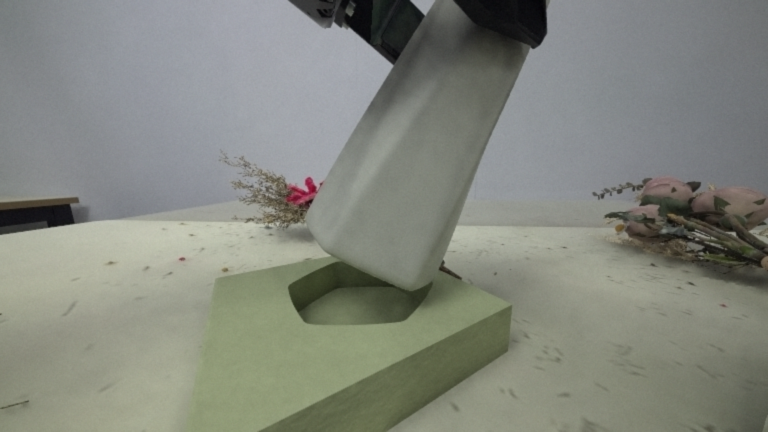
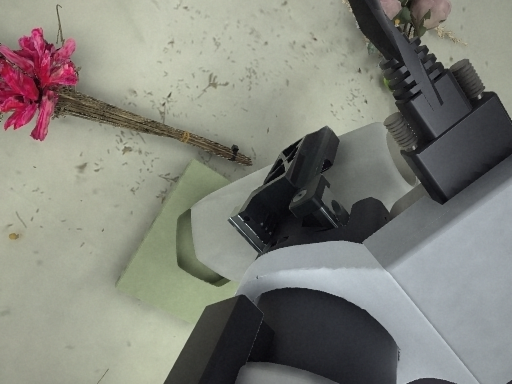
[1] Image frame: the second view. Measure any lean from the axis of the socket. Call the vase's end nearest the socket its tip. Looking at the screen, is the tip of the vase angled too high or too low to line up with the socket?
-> Too low
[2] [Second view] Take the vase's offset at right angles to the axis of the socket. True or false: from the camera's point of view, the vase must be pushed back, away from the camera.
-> False
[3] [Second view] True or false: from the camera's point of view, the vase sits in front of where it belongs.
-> False
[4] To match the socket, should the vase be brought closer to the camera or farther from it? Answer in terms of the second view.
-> Closer
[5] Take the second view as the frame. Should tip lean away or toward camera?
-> away
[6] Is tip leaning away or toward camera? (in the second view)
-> toward
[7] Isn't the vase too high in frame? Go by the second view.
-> Yes
